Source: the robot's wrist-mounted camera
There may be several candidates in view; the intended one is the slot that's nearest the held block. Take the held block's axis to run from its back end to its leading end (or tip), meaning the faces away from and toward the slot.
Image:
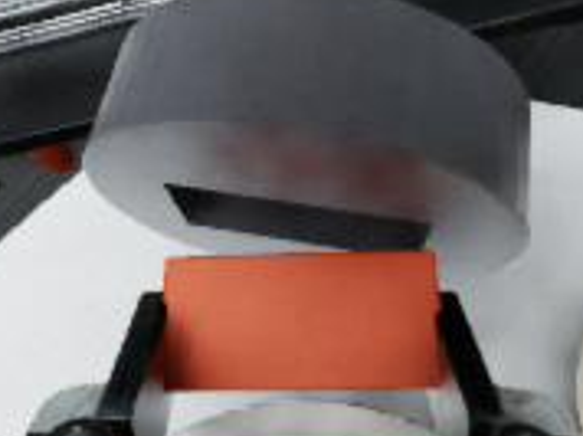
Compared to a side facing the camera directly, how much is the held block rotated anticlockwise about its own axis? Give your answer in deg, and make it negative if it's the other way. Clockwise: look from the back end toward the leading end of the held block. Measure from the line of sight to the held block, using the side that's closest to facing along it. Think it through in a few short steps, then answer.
Across its leading end, its midline runs from [176, 262] to [425, 256]
Square to the camera, that would run from [176, 262] to [424, 256]
So it's rolled about 1° anticlockwise
Answer: 1

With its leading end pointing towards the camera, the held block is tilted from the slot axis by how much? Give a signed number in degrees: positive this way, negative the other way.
8

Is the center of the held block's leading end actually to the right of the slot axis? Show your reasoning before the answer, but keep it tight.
Leading end at [299, 259], slot at [295, 224]
Gap along the axis ≈ 9.1 mm
Pushed straight in, it lands at [305, 223]
Its miss has a component of 9.4 px to the right
Scale that way ≈ 4.07 px/mm
Offset = 9.4 / 4.07 = 2.3 mm
Answer: yes

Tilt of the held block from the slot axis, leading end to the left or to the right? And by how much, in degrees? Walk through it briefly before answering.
Leading end at [299, 259]
20 mm back along its center line: [302, 349]
If it were straight, that would be at [284, 346]
The difference has a component of 18.6 px to the right
At about 4.46 px/mm, that's 18.6 / 4.46 = 4.2 mm
Its back end leans asin(4.2 / 20) = 12° that way, so its leading end points to the left
Answer: left, 12 degrees

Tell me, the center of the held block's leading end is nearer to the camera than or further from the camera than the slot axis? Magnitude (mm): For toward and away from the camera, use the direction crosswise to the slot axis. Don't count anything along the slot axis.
Hard to tell from this view: somewhere between 12.0 mm nearer and 1.0 mm nearer. I'd look again from closer, or from another side.
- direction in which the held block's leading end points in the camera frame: [-0.02, -0.94, 0.33]
